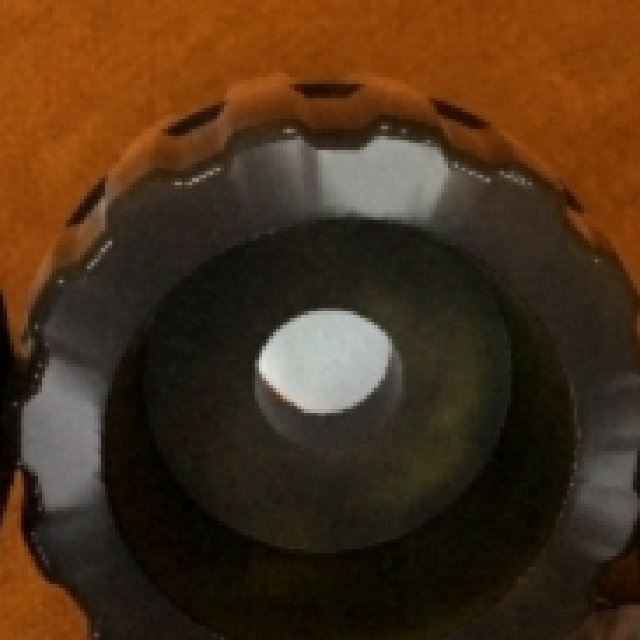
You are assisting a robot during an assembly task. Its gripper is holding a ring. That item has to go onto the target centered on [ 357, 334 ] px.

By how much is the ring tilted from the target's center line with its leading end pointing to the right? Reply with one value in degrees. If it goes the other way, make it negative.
-9

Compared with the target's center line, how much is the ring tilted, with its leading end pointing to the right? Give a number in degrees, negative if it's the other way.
-9

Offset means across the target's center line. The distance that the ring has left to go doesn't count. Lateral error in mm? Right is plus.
-3.4 mm

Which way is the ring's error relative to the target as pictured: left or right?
Left

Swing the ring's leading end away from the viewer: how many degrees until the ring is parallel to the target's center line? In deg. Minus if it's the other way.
-7
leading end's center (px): (322, 346)
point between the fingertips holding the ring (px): (351, 346)
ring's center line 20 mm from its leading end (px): (334, 407)
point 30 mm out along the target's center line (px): (325, 441)
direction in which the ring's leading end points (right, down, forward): [-0.07, -0.24, 0.97]
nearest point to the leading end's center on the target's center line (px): (350, 358)
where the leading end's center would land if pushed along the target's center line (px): (331, 323)
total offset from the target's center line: 3.4 mm
